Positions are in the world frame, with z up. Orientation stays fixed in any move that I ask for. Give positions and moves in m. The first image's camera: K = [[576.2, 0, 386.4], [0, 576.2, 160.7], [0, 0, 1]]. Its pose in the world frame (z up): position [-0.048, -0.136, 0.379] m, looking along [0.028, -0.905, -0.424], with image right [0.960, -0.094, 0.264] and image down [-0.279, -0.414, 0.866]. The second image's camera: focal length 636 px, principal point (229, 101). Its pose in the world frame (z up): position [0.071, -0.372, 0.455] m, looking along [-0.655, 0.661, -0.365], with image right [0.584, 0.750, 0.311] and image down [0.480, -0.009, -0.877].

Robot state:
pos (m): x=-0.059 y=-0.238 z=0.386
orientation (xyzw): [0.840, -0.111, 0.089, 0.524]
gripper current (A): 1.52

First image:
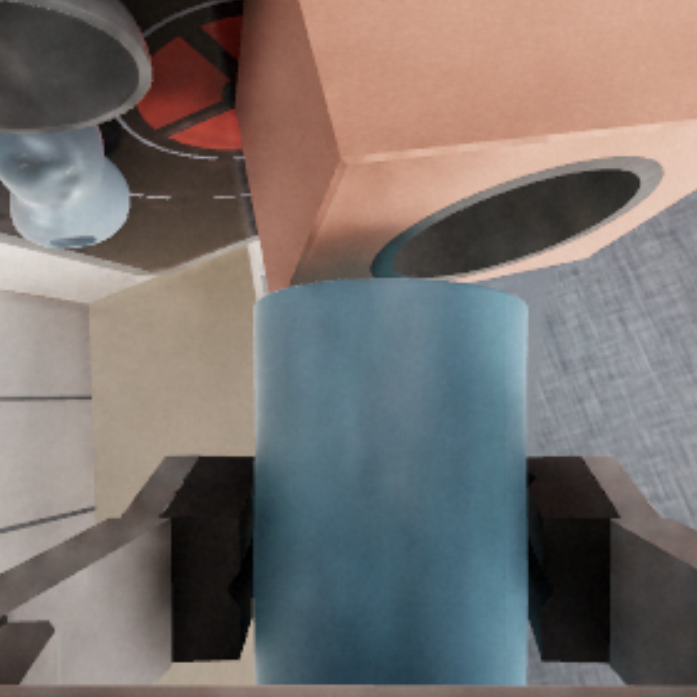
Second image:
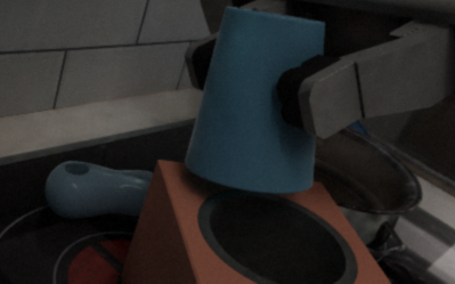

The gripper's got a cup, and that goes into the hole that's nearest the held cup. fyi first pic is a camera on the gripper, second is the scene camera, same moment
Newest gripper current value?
1.52 A
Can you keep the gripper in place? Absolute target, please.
x=-0.059 y=-0.238 z=0.386
